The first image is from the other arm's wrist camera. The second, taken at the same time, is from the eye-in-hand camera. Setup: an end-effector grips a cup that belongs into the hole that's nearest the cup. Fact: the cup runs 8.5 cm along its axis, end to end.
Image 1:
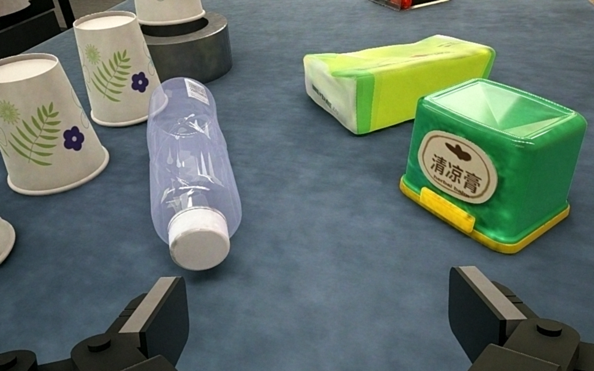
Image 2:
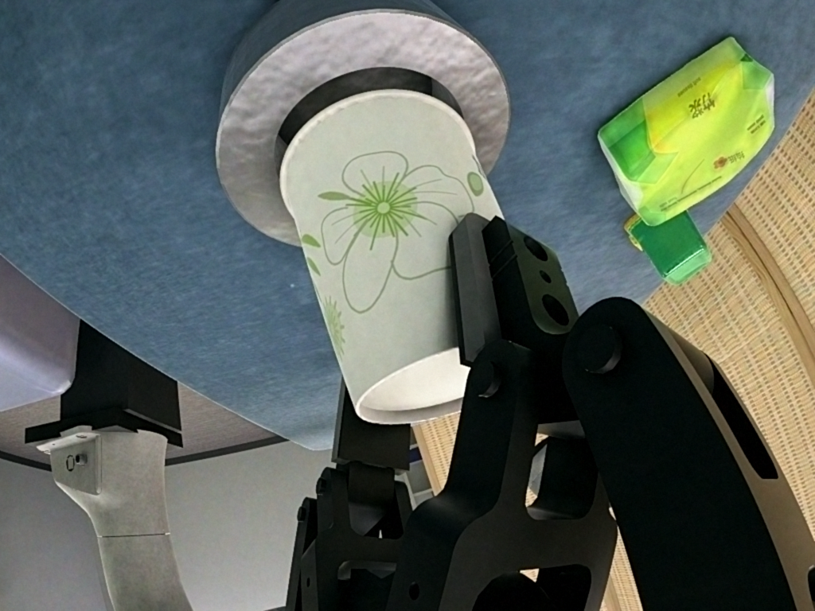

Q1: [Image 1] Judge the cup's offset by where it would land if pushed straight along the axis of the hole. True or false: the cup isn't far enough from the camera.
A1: True

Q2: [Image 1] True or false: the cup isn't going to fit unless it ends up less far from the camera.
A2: False

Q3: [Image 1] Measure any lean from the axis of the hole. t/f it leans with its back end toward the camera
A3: false

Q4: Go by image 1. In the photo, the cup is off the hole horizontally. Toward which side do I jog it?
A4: The right side
